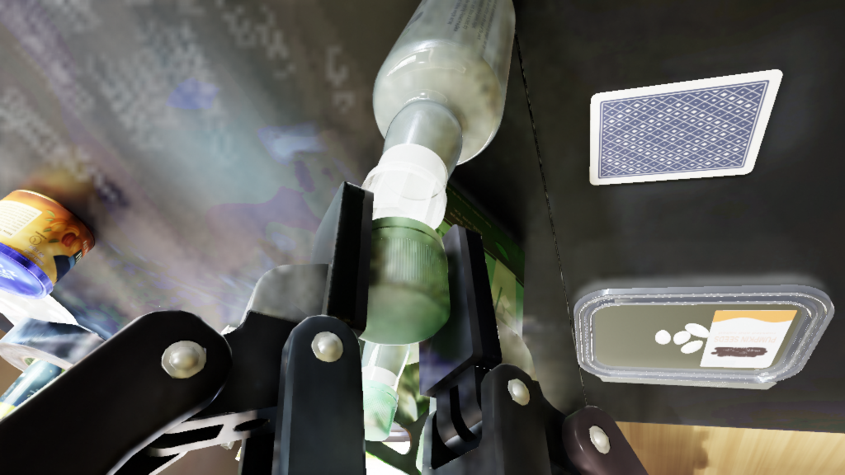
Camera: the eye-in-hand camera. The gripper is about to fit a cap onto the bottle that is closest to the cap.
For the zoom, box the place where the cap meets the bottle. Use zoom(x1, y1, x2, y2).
zoom(270, 160, 460, 350)
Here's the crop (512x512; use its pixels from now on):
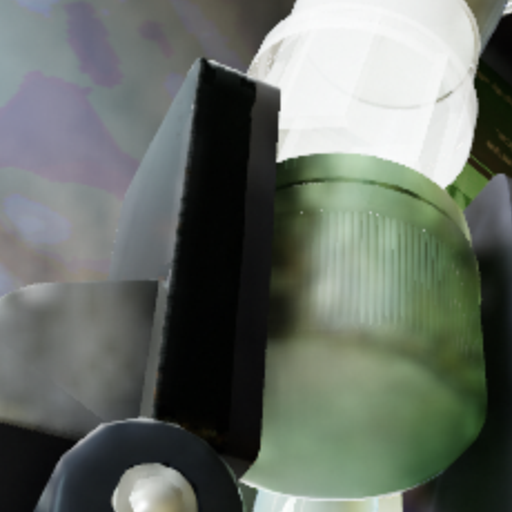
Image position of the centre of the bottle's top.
[330, 193]
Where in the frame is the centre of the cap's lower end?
[338, 248]
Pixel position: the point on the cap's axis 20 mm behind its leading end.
[335, 426]
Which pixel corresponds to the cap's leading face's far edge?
[311, 329]
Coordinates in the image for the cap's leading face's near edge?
[370, 153]
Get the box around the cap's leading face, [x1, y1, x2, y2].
[204, 150, 470, 331]
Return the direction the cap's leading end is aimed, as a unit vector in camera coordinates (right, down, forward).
[-0.03, -0.71, 0.70]
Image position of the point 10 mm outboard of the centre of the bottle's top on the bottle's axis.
[303, 269]
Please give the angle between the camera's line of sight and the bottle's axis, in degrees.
47°
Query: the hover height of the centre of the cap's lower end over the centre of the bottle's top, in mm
5.1 mm
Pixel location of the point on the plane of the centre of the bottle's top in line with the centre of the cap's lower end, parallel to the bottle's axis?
[351, 210]
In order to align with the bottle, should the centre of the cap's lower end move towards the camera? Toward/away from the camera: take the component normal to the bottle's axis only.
yes
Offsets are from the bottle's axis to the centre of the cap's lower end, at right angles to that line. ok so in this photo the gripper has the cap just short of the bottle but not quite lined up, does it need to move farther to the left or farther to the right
farther to the left
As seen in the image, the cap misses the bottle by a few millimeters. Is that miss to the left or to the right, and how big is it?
To the right, 2.4 mm
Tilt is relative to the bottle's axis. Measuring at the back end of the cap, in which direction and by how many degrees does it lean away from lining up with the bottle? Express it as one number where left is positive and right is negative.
-13°
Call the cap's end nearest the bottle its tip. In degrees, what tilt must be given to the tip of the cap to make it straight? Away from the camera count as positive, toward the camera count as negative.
-4°
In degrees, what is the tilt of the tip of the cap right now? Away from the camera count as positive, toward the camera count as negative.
+4°
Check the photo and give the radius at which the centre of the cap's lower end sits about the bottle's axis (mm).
2.7 mm
